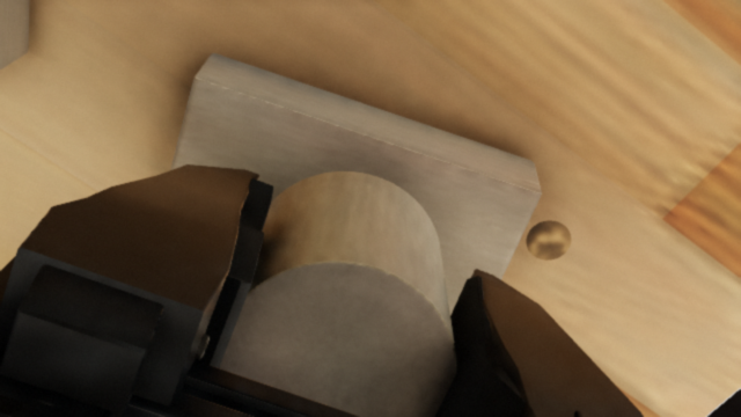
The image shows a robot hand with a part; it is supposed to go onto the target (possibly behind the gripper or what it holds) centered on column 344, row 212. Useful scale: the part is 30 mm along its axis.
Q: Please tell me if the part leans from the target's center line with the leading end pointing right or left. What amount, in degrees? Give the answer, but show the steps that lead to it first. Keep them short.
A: Leading end at [345, 260]
30 mm back along its center line: [336, 368]
If it were straight, that would be at [325, 378]
The difference has a component of 9.1 px right
At about 8.15 px/mm, that's 9.1 / 8.15 = 1.1 mm
Its rear end leans asin(1.1 / 30) = 2° that way, so its leading end points left
Answer: 2° left
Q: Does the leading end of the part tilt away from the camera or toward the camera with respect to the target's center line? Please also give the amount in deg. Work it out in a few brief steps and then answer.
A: If it were straight, the part would be seen about 29° from end-on
It's seen about 26° from end-on
Its rear end leans 29 - 26 = 3° toward the camera, so its leading end points away from the camera
Answer: 3° away
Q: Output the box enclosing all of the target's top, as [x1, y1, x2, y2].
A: [153, 76, 544, 332]
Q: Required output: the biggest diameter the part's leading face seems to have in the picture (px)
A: 191
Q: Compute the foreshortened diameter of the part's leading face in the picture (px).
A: 171
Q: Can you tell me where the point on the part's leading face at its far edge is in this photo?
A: [331, 341]
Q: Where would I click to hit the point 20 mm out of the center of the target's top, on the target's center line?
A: [333, 270]
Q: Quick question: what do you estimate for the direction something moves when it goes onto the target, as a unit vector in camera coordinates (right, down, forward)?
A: [0.06, -0.43, 0.90]
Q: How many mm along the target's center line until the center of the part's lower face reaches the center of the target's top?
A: 16.3 mm
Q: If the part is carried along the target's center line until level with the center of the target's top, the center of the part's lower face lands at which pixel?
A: [353, 213]
